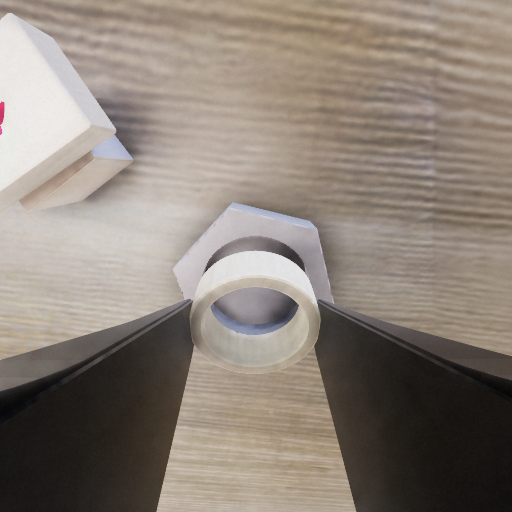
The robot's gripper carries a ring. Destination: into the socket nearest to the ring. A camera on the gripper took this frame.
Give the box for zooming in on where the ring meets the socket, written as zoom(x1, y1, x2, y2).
zoom(150, 150, 380, 380)
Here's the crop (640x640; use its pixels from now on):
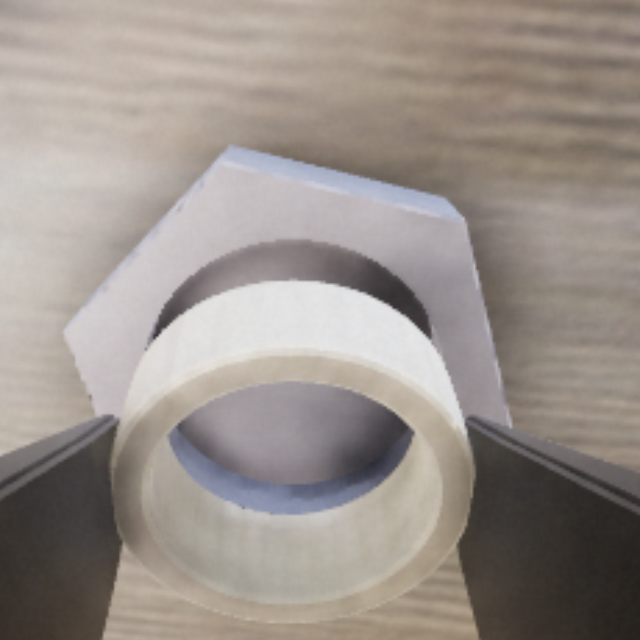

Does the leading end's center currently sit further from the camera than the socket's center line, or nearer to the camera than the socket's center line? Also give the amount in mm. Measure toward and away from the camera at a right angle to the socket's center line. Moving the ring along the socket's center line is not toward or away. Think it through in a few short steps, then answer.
Leading end at [290, 421], socket at [293, 385]
Gap along the axis ≈ 16.4 mm
Pushed straight in, it lands at [291, 371]
Its miss has a component of 13.9 px nearer to the camera
Scale that way ≈ 6.1 px/mm
Offset = 13.9 / 6.1 = 2.3 mm
Final answer: nearer, 2.3 mm

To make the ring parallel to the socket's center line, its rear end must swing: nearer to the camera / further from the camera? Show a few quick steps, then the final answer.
If it were straight, the ring would be seen about 27° from end-on
It's seen about 38° from end-on
Its rear end leans 38 - 27 = 11° further from the camera, so its leading end points nearer to the camera
Final answer: nearer

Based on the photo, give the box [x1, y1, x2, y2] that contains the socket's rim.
[142, 239, 443, 514]

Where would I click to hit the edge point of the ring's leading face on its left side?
[128, 423]

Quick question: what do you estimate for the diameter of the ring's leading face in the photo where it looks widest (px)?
325 px

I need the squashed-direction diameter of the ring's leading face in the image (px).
258 px

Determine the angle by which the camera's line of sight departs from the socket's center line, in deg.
25 degrees

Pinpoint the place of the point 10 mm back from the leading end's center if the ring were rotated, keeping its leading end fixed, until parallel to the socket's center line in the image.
[290, 460]

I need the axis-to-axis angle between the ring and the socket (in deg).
11 degrees
